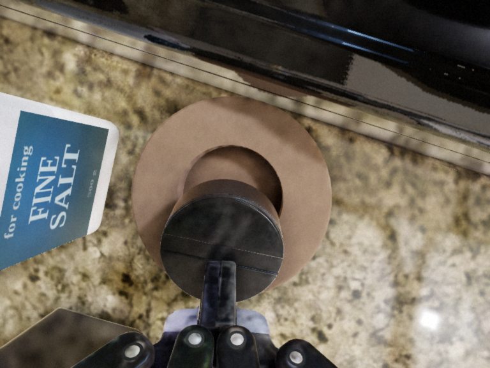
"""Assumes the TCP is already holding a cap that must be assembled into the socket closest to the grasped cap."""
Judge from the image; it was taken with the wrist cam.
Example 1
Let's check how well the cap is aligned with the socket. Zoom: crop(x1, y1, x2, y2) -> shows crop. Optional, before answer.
crop(90, 80, 370, 360)
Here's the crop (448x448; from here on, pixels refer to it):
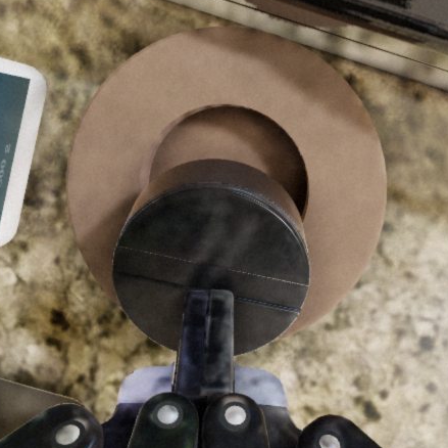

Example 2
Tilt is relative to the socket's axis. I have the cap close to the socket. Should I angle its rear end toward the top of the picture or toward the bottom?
Top

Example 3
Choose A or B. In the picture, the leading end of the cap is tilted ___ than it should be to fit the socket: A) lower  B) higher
B

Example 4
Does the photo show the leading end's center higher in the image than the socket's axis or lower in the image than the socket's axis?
lower

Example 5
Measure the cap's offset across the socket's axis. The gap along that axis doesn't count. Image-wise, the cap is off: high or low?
Low
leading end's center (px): [215, 240]
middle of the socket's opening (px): [223, 190]
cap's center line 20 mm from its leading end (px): [211, 276]
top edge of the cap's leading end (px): [213, 157]
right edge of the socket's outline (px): [309, 191]
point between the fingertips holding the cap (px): [206, 316]
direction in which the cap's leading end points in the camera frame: [0.01, -0.37, 0.93]

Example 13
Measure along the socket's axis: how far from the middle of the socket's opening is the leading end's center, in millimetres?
Hard to tell from nearly end-on: about 0 to 14 mm. A side view would settle it.
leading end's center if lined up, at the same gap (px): [219, 193]
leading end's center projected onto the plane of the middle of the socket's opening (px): [218, 235]
